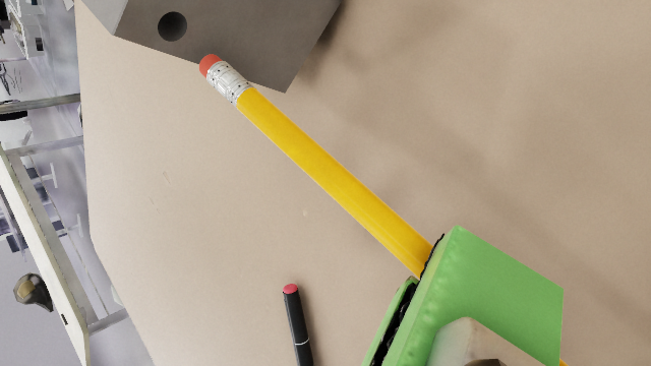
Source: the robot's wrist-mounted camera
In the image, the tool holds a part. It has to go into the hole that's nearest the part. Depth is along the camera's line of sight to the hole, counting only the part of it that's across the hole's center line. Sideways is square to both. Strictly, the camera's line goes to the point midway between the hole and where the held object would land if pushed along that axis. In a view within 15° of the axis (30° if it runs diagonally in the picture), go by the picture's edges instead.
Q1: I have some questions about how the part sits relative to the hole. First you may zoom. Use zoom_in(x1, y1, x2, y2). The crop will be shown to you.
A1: zoom_in(120, 0, 270, 150)
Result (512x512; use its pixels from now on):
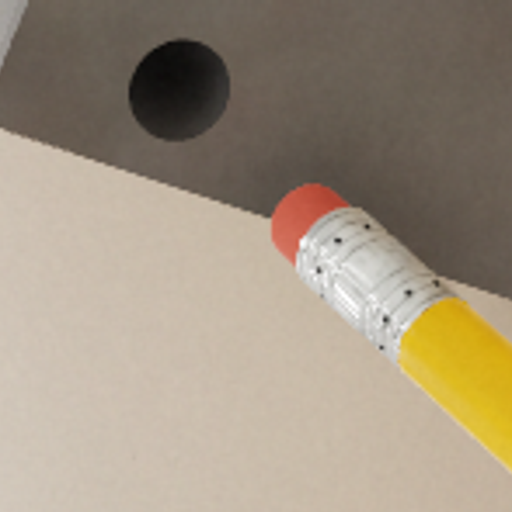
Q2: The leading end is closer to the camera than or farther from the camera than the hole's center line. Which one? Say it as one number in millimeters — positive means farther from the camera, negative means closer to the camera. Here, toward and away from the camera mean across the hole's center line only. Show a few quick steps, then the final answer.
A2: Leading end at (300, 217), hole at (180, 91)
Gap along the axis ≈ 13.3 mm
Pushed straight in, it lands at (217, 135)
Its miss has a component of 57.0 px farther from the camera
Scale that way ≈ 11.0 px/mm
Offset = 57.0 / 11.0 = 5.2 mm
=> 5.2
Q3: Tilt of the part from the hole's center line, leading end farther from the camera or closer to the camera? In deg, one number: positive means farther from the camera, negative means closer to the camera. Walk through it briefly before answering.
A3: Leading end at (300, 217)
20 mm back along its center line: (463, 364)
If it were straight, that would be at (443, 356)
The difference has a component of 20.3 px farther from the camera
At about 8.88 px/mm, that's 20.3 / 8.88 = 2.3 mm
Its rear end leans asin(2.3 / 20) = 7° that way, so its leading end points closer to the camera
=> -7
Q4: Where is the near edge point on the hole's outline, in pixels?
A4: (144, 56)
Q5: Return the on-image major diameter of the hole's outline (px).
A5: 106 px
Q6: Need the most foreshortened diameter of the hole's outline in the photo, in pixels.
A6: 97 px
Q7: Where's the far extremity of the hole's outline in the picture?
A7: (214, 124)
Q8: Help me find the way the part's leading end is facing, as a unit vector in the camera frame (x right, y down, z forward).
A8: [-0.70, -0.65, 0.30]
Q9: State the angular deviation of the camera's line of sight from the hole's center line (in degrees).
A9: 36 degrees
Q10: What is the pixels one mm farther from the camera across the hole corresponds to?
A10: 11.5
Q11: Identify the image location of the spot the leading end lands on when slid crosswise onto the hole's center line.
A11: (265, 174)
